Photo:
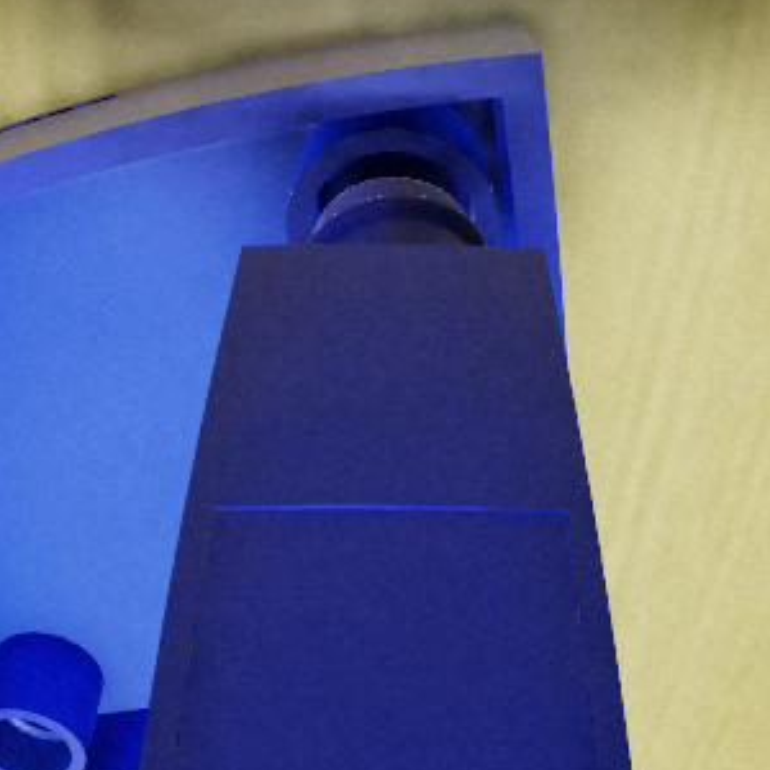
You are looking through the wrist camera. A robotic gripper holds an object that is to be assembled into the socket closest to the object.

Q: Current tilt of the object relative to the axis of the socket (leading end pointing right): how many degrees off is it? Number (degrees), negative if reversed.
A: 0.3

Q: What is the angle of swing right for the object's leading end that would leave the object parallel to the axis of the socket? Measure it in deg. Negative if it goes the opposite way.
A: -0.3

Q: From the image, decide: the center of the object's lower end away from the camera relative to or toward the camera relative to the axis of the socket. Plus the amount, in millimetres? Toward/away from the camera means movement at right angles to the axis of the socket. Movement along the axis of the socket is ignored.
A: 7.0 mm toward

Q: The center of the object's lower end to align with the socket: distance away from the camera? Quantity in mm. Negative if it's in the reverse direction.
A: 7.0

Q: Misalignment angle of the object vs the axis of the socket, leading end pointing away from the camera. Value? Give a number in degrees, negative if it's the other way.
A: -7.7

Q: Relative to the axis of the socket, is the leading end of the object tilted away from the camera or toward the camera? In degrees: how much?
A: 7.7 degrees toward

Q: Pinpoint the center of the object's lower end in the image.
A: (392, 244)

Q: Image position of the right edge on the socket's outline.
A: (475, 228)

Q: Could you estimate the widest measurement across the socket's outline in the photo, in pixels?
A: 166

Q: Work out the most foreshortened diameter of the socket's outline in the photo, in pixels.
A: 144

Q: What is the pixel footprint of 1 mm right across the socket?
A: 6.7

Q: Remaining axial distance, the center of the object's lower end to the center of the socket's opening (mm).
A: 23.7 mm

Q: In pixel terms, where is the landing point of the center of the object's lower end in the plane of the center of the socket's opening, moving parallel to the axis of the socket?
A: (393, 183)

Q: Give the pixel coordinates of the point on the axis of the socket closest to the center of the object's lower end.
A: (391, 292)
